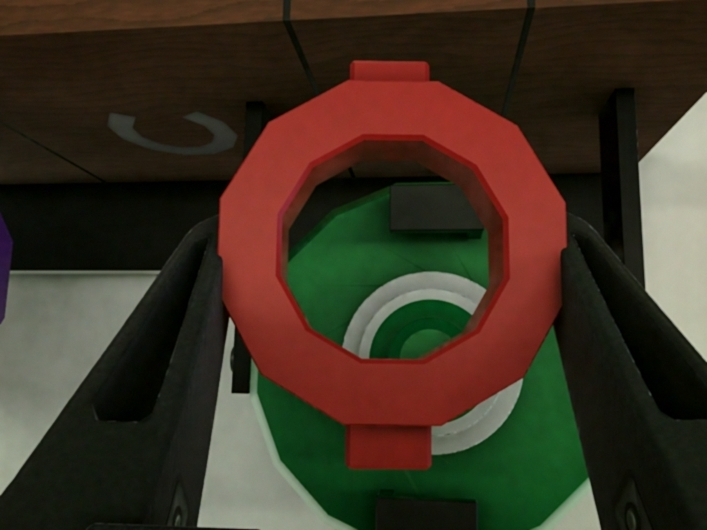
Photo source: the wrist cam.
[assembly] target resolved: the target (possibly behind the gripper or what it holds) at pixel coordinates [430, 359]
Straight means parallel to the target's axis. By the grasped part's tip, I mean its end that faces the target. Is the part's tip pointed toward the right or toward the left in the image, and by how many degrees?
Toward the left, 8°

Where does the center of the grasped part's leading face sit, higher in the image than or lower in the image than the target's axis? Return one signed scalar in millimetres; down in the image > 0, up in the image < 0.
-19.4

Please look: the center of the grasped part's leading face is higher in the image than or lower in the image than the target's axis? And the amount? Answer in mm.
higher, 19.4 mm

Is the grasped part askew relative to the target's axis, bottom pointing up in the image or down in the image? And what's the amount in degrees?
up, 1 degree

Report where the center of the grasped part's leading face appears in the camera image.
(388, 258)

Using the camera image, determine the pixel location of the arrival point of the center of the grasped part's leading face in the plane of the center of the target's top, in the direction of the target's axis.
(396, 277)
